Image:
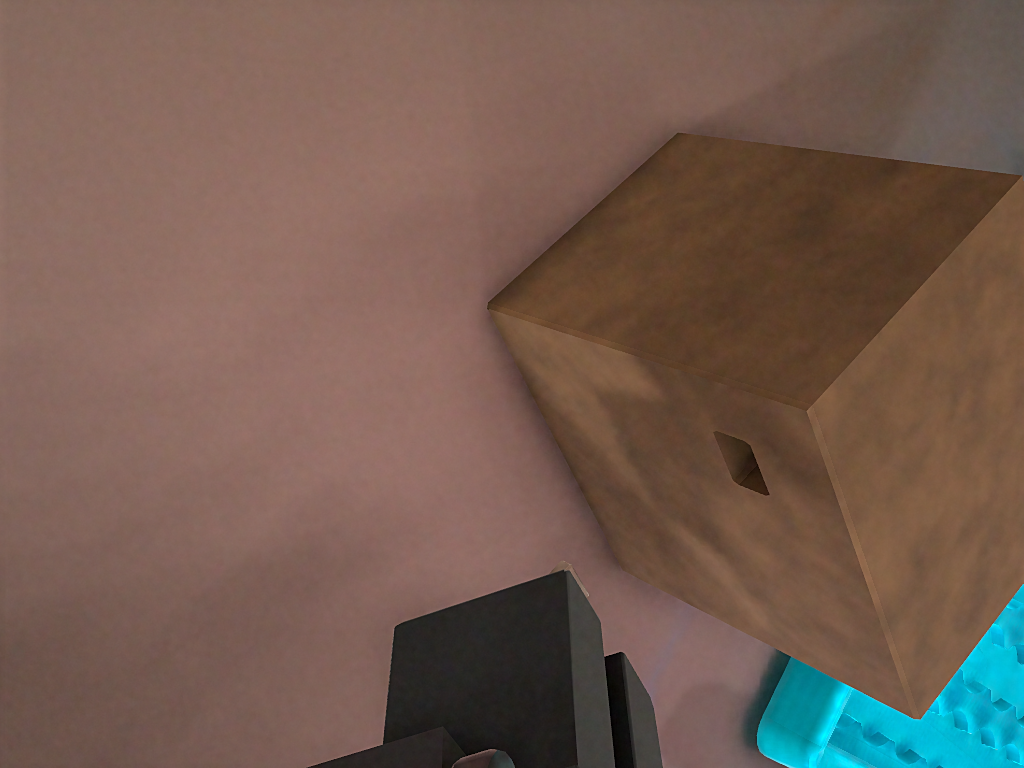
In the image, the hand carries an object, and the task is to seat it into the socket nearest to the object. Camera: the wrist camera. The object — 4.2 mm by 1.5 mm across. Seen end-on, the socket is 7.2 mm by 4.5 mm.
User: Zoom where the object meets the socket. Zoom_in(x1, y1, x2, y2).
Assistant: zoom_in(520, 300, 840, 620)
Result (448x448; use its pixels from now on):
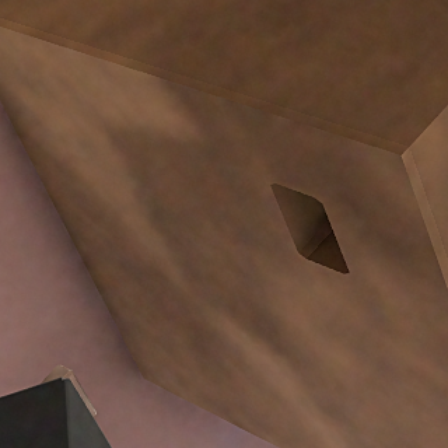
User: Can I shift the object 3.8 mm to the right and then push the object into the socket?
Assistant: Not yet. Roll the object 3° clockwise, as seen from its back end. Then make that move, and push it straight in.
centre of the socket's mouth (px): (310, 228)
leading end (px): (78, 388)
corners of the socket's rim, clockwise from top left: (268, 180), (321, 199), (351, 276), (299, 256)
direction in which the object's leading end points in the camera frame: [0.66, -0.64, 0.38]
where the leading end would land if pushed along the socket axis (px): (268, 188)
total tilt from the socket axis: 1°
